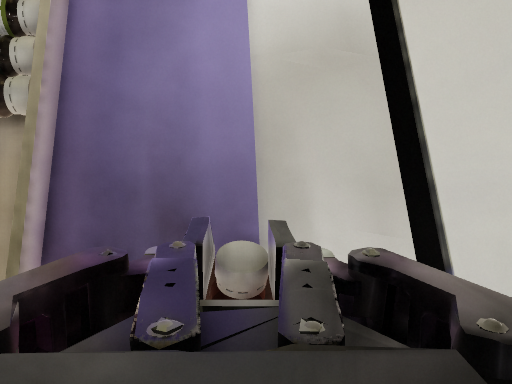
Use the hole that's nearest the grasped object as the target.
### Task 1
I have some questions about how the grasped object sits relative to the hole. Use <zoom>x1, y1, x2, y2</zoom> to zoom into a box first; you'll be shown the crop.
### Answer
<zoom>170, 210, 300, 340</zoom>
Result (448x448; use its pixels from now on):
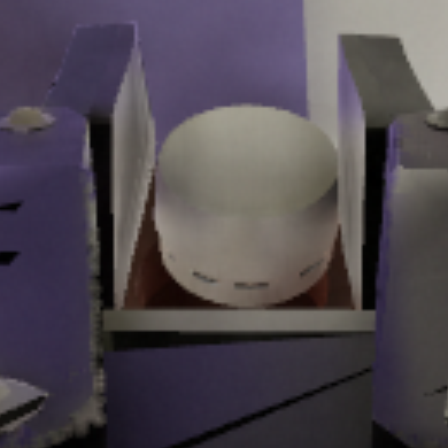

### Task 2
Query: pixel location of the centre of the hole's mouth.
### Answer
x=232, y=281

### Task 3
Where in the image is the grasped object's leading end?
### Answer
x=246, y=246

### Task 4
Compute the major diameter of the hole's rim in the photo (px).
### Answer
192 px

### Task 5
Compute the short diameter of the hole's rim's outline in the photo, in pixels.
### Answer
138 px

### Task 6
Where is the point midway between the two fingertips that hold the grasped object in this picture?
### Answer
x=248, y=116

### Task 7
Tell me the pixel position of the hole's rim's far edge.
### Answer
x=234, y=215

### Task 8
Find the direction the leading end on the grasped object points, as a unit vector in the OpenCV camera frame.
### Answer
[-0.04, 0.86, 0.51]

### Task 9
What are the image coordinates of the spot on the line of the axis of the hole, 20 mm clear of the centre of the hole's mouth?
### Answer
x=234, y=152

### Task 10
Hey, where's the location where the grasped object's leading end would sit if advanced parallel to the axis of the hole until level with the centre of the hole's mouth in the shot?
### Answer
x=246, y=262

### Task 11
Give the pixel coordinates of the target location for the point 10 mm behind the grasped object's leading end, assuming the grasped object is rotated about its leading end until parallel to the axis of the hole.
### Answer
x=248, y=183

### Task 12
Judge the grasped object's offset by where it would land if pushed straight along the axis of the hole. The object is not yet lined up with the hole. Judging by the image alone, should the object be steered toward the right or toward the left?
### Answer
Toward the left

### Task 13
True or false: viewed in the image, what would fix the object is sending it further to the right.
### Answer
False

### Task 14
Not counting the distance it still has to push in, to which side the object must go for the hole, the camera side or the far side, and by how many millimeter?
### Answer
To the camera side, 3.3 mm.
